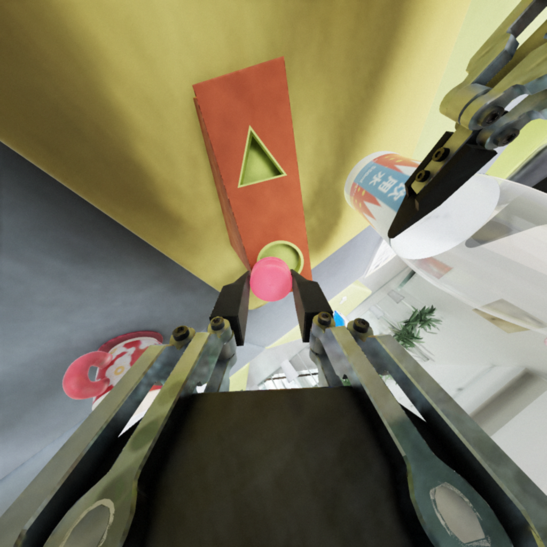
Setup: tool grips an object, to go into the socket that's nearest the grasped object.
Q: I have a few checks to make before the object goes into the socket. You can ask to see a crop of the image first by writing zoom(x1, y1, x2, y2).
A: zoom(220, 230, 320, 330)
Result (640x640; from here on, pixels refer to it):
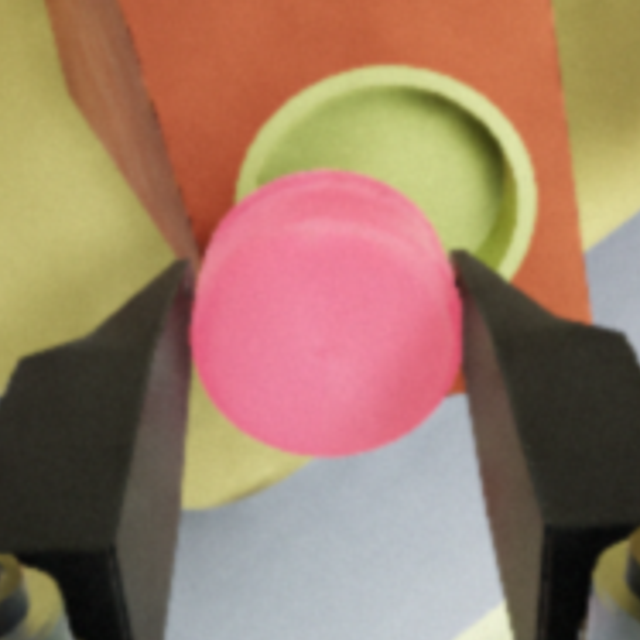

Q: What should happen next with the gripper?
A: Shift the object 8.7 mm right and 6.2 mm toward the camera. Then push it straight in.

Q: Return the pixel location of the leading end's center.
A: (325, 283)

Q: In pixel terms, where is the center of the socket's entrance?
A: (385, 214)

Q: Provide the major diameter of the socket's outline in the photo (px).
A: 266

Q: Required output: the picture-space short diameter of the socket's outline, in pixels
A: 243

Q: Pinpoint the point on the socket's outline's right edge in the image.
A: (518, 203)

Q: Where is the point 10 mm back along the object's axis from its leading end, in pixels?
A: (327, 320)

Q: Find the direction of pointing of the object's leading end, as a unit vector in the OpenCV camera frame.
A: [-0.04, -0.44, 0.90]

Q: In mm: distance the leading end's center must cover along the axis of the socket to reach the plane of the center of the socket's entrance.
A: 6.6 mm

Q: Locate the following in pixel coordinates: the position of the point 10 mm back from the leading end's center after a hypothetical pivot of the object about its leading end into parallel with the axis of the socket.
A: (326, 320)

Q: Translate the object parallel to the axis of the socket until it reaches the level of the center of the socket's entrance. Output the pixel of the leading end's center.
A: (325, 261)
